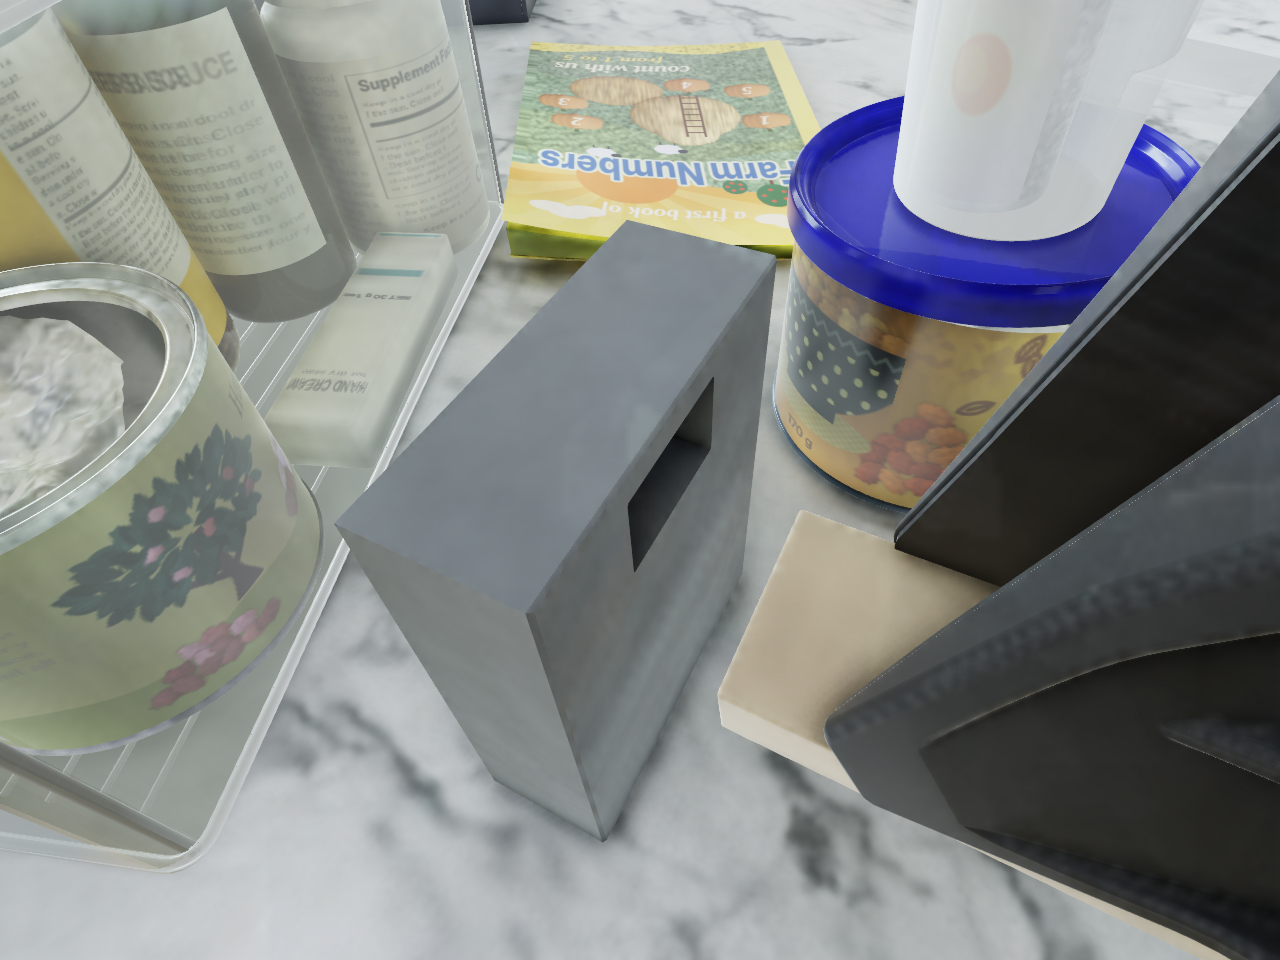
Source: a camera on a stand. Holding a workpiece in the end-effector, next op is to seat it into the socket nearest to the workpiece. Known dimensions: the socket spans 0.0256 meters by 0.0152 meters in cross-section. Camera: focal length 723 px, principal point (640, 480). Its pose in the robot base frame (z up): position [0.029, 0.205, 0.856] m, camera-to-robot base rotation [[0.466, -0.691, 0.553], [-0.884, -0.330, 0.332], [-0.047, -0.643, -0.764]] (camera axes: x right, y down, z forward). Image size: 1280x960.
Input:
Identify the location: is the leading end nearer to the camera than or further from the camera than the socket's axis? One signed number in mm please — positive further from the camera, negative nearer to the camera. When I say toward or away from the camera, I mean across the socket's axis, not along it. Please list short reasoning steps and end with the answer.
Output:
Leading end at (759, 617), socket at (674, 473)
Gap along the axis ≈ 18.5 mm
Pushed straight in, it lands at (626, 561)
Its miss has a component of 13.1 px nearer to the camera
Scale that way ≈ 2.25 px/mm
Offset = 13.1 / 2.25 = 5.8 mm
Final answer: -5.8
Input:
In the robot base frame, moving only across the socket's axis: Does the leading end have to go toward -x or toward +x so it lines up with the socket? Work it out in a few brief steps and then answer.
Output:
Move toward the bottom of the picture ≈ -13.4 mm, along [-0.83, 0.00, -0.55]
Move further from the camera ≈ 5.8 mm, along [0.55, 0.00, -0.83]
x: -13.4 × -0.83 + 5.8 × 0.55 = 14.3 mm
Final answer: +x
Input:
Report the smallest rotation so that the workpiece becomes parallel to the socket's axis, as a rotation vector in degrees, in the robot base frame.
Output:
[0, 0, 0]
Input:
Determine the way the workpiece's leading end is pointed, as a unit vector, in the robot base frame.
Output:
[0.00, 1.00, 0.00]
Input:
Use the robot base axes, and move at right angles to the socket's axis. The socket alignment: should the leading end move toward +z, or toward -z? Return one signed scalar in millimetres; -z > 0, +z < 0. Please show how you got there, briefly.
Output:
Move toward the bottom of the picture ≈ -13.4 mm, along [-0.83, 0.00, -0.55]
Move further from the camera ≈ 5.8 mm, along [0.55, 0.00, -0.83]
z: -13.4 × -0.55 + 5.8 × -0.83 = 2.6 mm
Final answer: -2.6
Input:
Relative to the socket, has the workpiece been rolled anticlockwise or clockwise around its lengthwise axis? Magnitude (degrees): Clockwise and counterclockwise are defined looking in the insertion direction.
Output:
10° anticlockwise
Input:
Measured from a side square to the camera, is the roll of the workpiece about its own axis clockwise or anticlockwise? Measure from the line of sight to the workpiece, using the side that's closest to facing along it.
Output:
clockwise
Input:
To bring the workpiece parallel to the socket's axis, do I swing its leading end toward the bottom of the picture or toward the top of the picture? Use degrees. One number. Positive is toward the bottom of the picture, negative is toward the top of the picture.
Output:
0
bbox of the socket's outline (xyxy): [627, 374, 714, 573]
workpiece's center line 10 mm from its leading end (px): (839, 651)
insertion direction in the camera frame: [-0.88, -0.33, 0.33]
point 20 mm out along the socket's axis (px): (814, 523)
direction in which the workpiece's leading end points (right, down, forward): [-0.88, -0.33, 0.33]
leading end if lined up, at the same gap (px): (802, 519)
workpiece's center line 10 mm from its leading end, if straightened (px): (840, 651)
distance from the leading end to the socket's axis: 14.6 mm
